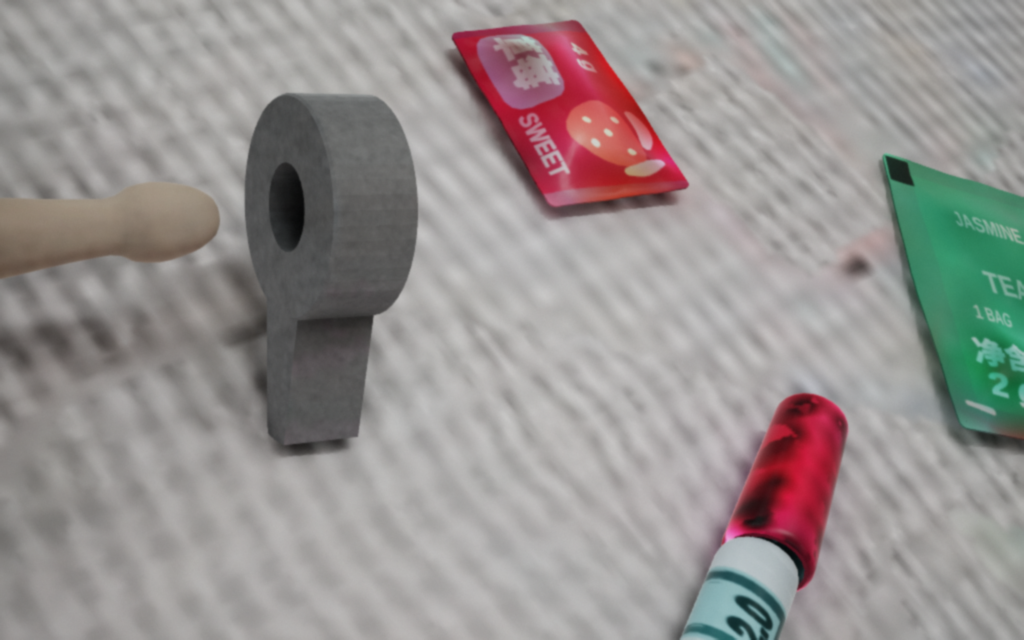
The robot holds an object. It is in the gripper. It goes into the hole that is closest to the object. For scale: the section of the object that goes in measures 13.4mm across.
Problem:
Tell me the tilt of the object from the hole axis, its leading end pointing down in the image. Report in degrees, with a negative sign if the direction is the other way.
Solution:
-4

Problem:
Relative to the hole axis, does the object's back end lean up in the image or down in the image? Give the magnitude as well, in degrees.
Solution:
down, 4°

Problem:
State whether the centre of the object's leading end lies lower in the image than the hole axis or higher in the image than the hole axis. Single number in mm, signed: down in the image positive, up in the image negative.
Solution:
1.1

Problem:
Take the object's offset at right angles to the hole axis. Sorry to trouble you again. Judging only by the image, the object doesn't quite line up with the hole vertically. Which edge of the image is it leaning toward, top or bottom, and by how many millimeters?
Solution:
Bottom, 1.1 mm

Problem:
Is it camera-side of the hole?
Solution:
No.

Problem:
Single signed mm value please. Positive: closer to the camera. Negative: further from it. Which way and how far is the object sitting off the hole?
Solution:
-3.4

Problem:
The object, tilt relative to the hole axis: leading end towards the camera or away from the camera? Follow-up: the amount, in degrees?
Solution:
towards, 4°

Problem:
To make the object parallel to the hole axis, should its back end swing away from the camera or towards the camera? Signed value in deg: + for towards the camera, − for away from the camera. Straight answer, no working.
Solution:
4

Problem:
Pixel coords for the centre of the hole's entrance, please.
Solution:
(286, 207)

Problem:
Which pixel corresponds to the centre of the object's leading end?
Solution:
(217, 215)

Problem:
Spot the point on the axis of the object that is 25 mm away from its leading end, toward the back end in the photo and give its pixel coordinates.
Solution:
(68, 230)

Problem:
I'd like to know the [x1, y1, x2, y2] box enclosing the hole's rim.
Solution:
[268, 162, 304, 251]

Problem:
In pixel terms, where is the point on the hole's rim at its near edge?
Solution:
(304, 206)

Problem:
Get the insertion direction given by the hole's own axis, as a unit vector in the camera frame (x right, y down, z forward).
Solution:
[0.85, -0.06, 0.52]

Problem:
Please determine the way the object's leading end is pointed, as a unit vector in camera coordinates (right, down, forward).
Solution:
[0.88, -0.13, 0.46]

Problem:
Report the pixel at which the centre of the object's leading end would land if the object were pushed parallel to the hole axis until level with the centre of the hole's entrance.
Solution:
(278, 214)

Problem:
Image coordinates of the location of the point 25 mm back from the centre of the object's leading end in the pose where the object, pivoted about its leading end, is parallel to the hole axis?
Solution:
(70, 219)
